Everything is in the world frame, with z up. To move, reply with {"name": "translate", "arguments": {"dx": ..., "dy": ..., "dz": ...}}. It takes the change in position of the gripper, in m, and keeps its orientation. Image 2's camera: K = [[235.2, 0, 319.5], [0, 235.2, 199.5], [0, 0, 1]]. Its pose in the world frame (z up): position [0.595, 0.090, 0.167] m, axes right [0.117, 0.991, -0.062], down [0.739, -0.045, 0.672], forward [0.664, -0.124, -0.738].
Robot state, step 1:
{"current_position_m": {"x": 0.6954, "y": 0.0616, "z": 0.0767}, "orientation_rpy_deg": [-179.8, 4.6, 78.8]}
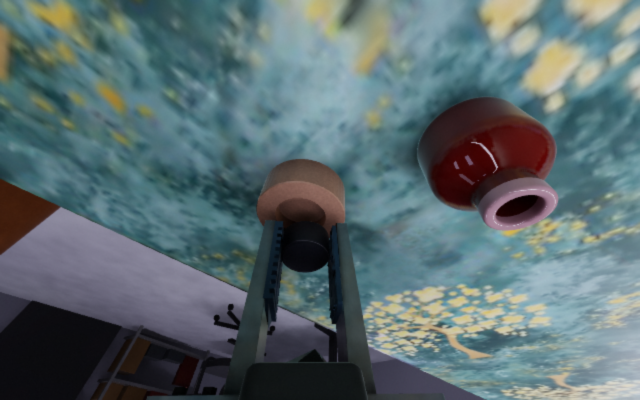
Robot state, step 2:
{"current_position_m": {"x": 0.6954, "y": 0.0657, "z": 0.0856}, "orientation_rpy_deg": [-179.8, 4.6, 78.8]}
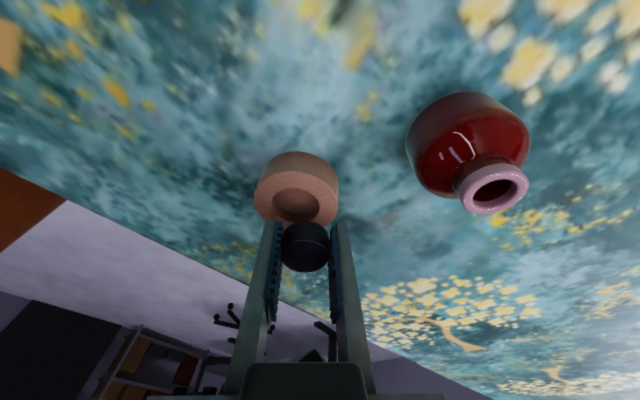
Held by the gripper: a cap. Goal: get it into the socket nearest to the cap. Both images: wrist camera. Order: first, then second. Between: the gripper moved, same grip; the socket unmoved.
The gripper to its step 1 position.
{"name": "translate", "arguments": {"dx": 0.0000, "dy": -0.0041, "dz": -0.0089}}
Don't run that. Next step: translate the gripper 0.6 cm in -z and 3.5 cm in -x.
{"name": "translate", "arguments": {"dx": -0.0350, "dy": 0.0000, "dz": -0.0060}}
